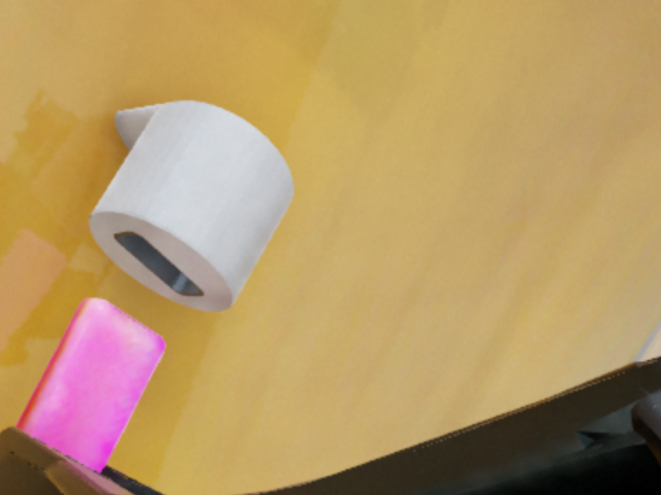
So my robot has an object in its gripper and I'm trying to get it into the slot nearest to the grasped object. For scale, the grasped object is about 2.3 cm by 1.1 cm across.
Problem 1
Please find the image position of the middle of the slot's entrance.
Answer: [159, 265]
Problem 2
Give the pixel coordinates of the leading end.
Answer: [128, 317]
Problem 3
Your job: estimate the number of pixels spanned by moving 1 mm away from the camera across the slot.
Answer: 1.4
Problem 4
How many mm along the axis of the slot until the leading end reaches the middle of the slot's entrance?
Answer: 16.4 mm
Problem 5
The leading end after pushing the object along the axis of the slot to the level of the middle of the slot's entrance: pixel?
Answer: [161, 262]
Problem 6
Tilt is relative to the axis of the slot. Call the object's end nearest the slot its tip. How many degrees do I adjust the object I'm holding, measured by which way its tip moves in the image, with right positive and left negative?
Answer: 3°
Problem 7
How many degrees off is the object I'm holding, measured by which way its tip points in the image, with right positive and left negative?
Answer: -3°
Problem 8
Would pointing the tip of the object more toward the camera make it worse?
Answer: Yes
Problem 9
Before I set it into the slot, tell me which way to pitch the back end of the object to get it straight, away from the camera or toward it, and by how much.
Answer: Toward the camera by 4°
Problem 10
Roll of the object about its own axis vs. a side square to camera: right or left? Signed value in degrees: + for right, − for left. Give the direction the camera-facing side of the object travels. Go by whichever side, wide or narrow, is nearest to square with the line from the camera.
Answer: 28
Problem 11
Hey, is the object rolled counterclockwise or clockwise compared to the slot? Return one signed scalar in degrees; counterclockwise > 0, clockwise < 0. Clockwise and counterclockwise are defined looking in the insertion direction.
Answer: -2
